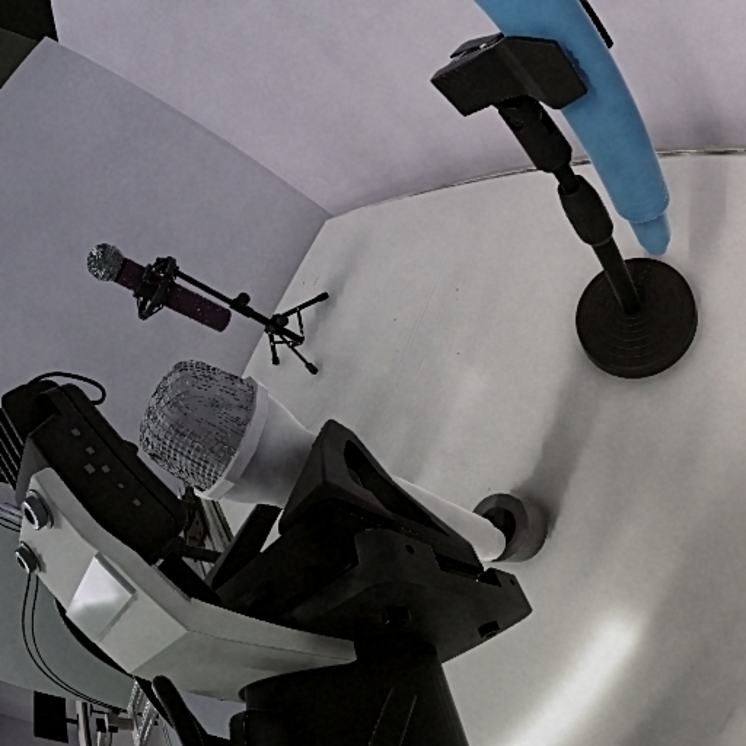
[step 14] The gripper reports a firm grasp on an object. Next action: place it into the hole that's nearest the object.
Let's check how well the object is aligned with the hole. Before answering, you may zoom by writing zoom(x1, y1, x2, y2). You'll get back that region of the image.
zoom(410, 500, 560, 650)
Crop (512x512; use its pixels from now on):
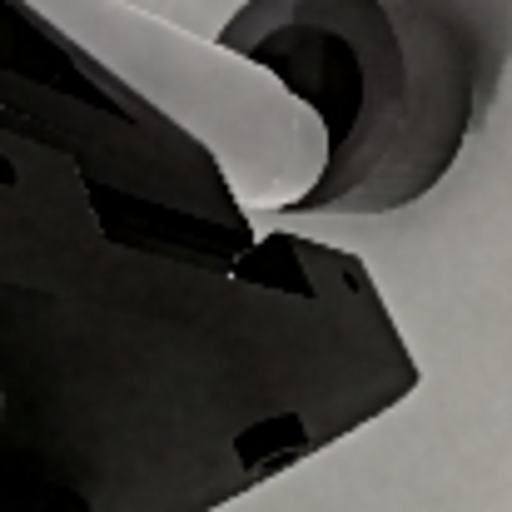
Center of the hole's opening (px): (297, 93)
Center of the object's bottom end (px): (279, 152)
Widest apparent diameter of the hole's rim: 145 px
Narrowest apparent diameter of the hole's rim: 124 px
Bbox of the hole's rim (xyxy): [235, 22, 362, 165]
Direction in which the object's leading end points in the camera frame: [0.69, 0.48, 0.54]
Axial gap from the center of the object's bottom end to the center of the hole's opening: 4.3 mm
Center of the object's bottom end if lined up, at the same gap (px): (288, 92)
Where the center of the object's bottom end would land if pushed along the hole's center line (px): (289, 153)
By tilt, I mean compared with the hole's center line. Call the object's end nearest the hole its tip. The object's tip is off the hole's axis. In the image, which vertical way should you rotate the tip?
Up
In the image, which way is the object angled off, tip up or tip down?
Tip down
